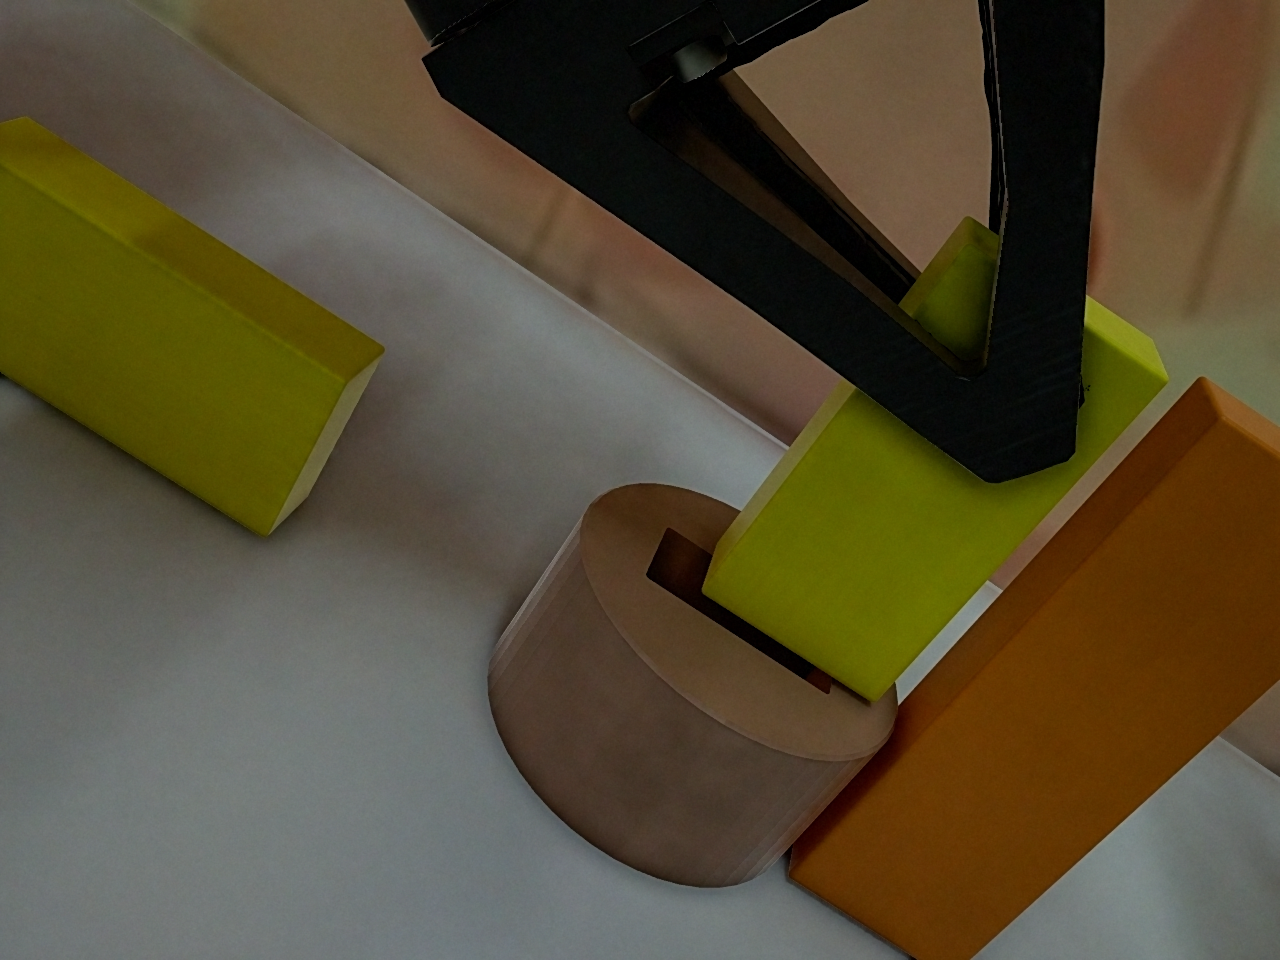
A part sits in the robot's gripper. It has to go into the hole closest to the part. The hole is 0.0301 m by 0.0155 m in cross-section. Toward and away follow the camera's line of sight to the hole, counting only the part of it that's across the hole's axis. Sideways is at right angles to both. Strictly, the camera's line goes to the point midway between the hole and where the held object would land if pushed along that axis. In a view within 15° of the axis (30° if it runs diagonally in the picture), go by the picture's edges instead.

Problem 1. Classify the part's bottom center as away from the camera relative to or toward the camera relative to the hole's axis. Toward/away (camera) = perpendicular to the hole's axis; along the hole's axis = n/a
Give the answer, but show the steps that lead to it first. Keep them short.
Bottom at (792,622), hole at (745,608)
Gap along the axis ≈ 0.9 mm
Pushed straight in, it lands at (788,627)
Its miss has a component of 12.2 px away from the camera
Scale that way ≈ 3.39 px/mm
Offset = 12.2 / 3.39 = 3.6 mm
So: away

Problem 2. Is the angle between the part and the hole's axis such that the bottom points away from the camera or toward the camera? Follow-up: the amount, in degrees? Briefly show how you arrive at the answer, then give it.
If it were straight, the part would be seen about 62° from end-on
It's seen about 61° from end-on
Its top leans 62 - 61 = 1° toward the camera, so its bottom points away from the camera
So: away, 1°

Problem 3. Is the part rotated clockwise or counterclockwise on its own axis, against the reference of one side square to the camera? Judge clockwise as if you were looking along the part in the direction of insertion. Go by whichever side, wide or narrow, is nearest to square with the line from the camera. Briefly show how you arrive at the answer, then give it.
Across its bottom, its midline runs from (707,568) to (876,677)
Square to the camera, that would run from (714,557) to (872,689)
So it's rolled about 14° counterclockwise
So: counterclockwise

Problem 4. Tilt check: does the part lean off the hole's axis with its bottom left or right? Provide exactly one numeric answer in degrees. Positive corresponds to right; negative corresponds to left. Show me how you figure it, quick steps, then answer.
Bottom at (792,622)
30 mm back along its center line: (919,469)
If it were straight, that would be at (919,468)
The difference has a component of 1.5 px right
At about 7.67 px/mm, that's 1.5 / 7.67 = 0.2 mm
Its top leans asin(0.2 / 30) = 0° that way
So: 0

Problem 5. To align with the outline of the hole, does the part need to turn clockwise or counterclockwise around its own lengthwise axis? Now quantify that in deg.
clockwise, 1°

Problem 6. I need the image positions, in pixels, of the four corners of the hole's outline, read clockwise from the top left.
(667,526), (838,637), (829,696), (644,576)

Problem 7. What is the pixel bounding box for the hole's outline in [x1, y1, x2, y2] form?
[644, 526, 838, 696]

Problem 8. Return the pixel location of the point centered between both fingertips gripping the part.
(1018,421)

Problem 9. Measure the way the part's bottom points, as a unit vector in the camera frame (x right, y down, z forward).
[-0.50, 0.73, 0.47]

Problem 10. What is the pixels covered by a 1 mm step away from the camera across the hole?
3.4
